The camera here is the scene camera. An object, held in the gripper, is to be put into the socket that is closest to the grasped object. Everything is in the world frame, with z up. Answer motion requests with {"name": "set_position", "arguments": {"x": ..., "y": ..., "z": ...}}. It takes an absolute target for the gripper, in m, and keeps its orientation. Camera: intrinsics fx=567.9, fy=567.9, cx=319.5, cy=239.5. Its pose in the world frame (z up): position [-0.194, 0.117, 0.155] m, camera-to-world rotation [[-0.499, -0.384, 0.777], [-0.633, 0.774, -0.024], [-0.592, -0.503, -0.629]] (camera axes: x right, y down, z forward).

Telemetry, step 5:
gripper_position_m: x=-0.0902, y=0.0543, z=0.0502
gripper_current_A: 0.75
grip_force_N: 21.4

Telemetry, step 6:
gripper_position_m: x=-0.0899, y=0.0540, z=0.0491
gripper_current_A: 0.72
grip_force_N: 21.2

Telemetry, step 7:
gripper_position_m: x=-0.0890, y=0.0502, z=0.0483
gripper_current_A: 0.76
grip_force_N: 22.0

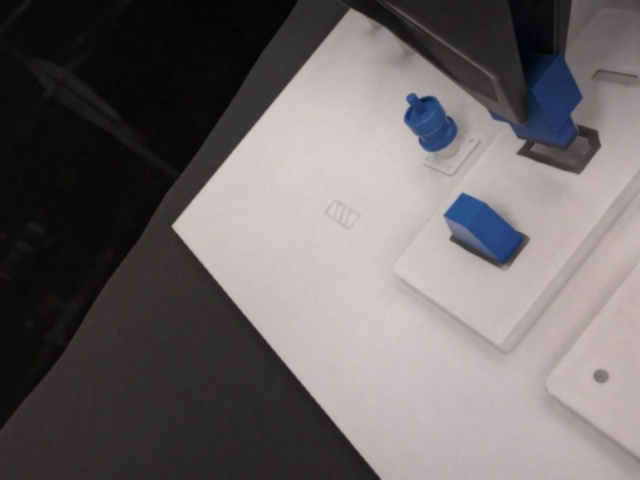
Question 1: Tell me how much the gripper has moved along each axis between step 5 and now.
x=0.0012, y=-0.0041, z=-0.0019
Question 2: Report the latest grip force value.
22.0 N
